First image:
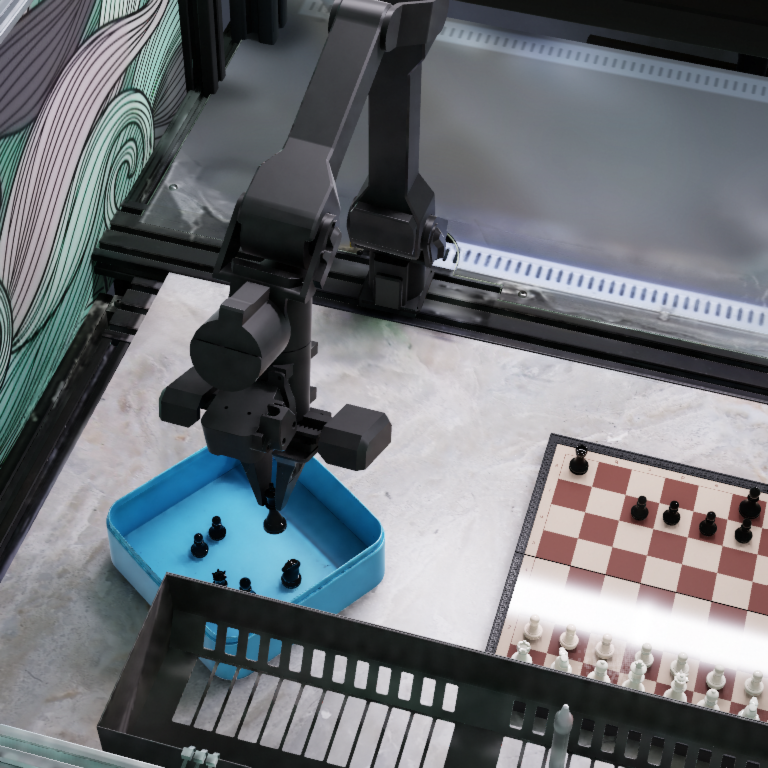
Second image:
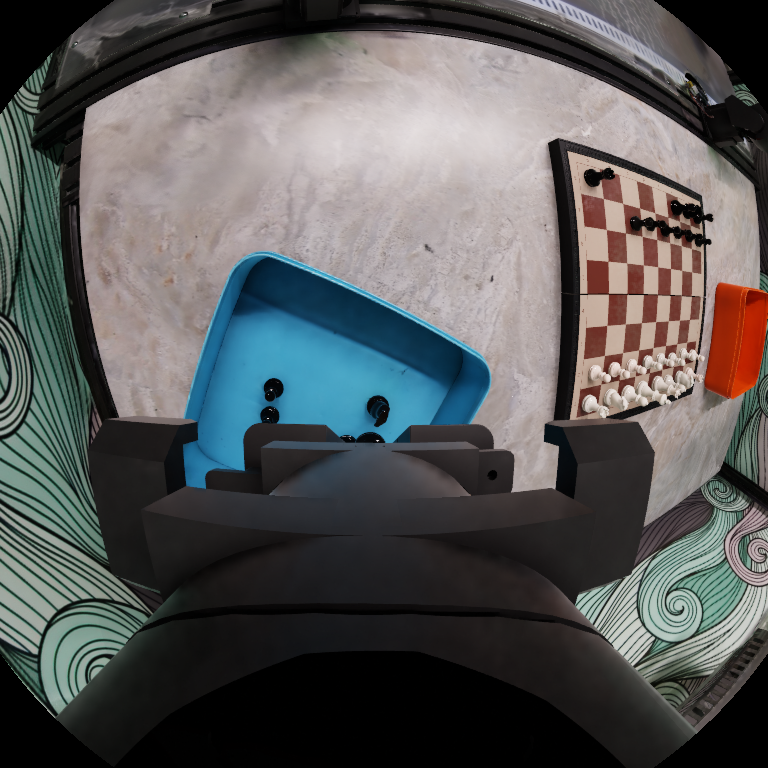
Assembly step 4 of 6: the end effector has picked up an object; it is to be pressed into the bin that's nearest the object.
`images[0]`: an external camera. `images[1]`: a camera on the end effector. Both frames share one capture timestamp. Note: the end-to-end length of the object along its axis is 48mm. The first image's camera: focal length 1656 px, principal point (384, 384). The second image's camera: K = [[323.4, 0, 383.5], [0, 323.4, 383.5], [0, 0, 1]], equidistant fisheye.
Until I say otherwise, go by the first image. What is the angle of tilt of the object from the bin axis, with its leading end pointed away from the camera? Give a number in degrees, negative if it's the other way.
-12

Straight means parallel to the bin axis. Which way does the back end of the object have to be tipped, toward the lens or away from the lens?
Toward the lens

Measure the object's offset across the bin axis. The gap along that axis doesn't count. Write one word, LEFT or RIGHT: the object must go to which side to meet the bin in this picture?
LEFT

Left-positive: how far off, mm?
-25.3 mm

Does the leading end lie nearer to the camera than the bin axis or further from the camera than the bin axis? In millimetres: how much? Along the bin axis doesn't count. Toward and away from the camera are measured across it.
nearer, 16.2 mm

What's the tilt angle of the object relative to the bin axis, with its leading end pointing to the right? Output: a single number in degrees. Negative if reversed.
2

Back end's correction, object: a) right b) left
a
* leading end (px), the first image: (275, 527)
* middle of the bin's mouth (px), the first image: (245, 521)
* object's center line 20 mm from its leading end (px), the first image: (273, 509)
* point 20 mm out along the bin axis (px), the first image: (244, 507)
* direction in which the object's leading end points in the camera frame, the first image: [0.03, 0.81, 0.59]
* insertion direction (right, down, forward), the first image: [-0.02, 0.67, 0.74]
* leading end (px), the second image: (370, 446)
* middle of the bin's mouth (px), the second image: (321, 437)
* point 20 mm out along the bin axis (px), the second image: (320, 453)
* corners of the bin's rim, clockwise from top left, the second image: (244, 242), (501, 368), (381, 557), (171, 489)
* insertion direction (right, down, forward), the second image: [-0.16, -0.32, 0.93]
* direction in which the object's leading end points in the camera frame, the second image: [-0.03, -0.16, 0.99]
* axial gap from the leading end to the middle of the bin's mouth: 11.3 mm
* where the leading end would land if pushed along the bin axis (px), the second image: (368, 438)
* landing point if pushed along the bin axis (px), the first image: (275, 535)

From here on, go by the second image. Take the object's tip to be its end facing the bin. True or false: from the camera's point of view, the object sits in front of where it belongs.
False

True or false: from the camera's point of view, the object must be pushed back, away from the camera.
False

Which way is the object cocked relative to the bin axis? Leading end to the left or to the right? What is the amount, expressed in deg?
right, 7°

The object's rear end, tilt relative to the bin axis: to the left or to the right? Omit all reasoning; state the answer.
left
